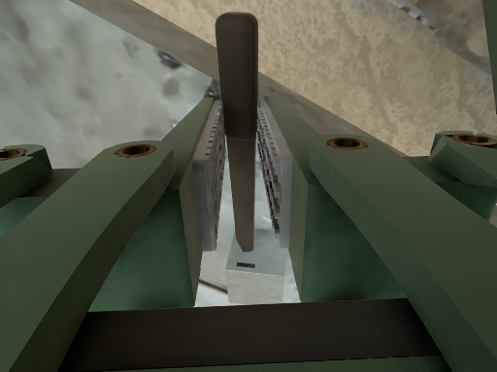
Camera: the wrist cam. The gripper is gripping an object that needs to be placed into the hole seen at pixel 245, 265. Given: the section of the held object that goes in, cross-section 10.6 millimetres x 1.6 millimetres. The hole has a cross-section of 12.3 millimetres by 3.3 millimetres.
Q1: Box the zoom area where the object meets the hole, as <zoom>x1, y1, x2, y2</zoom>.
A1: <zoom>190, 190, 310, 310</zoom>
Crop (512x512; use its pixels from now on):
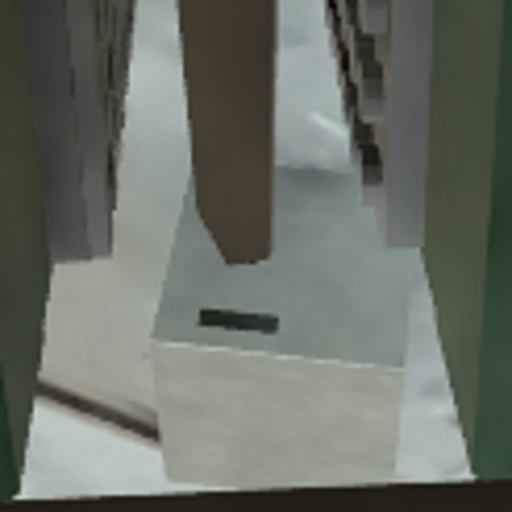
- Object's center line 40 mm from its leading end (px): (226, 44)
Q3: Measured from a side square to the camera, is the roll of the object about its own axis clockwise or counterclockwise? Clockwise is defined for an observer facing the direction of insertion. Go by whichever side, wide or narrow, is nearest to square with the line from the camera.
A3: Clockwise
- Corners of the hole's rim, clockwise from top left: (200, 307), (279, 316), (276, 334), (197, 325)
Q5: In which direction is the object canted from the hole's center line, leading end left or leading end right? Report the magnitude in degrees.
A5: Left, 0.1°
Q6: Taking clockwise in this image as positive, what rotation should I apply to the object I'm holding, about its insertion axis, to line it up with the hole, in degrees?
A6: -10.8°
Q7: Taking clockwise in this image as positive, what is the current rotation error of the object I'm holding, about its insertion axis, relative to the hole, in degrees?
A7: +10.8°
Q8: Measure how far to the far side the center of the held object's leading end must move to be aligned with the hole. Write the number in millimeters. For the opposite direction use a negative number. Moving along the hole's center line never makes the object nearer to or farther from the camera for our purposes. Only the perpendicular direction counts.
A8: 10.0
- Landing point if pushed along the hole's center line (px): (240, 377)
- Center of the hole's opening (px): (238, 320)
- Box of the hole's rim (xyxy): [197, 307, 279, 334]
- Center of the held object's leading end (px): (235, 263)
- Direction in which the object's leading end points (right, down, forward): [0.02, 0.78, 0.63]
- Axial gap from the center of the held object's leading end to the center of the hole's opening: 27.0 mm
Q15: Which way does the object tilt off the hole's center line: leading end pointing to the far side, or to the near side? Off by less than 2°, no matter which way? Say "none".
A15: none
